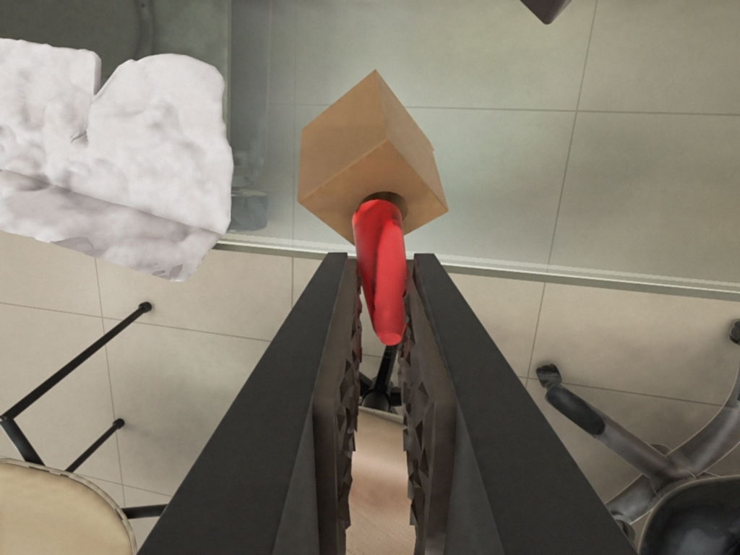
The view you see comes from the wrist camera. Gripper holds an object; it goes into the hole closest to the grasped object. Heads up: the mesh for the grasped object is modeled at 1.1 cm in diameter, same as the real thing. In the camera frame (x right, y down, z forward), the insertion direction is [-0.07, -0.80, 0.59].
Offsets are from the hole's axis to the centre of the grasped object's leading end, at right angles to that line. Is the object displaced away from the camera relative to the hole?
No
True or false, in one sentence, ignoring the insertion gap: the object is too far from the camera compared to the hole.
False, it is not too far from the camera.
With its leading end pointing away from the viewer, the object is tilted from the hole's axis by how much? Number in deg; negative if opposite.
8
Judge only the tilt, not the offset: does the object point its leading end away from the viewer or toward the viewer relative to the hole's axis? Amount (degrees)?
Away, 8°
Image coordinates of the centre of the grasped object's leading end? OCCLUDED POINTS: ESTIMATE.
(376, 220)
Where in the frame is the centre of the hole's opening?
(382, 211)
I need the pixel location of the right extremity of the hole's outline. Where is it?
(408, 207)
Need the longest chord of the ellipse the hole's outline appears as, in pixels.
52 px
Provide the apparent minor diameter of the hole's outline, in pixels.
38 px
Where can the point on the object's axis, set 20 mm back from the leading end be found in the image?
(384, 285)
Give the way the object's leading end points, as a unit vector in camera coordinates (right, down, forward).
[-0.06, -0.72, 0.70]
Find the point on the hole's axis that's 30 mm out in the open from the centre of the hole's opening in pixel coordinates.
(396, 320)
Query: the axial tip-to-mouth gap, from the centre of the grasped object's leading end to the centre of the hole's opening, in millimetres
6 mm
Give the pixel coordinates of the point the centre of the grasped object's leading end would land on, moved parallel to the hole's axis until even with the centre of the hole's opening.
(374, 202)
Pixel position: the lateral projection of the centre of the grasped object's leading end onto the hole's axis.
(385, 229)
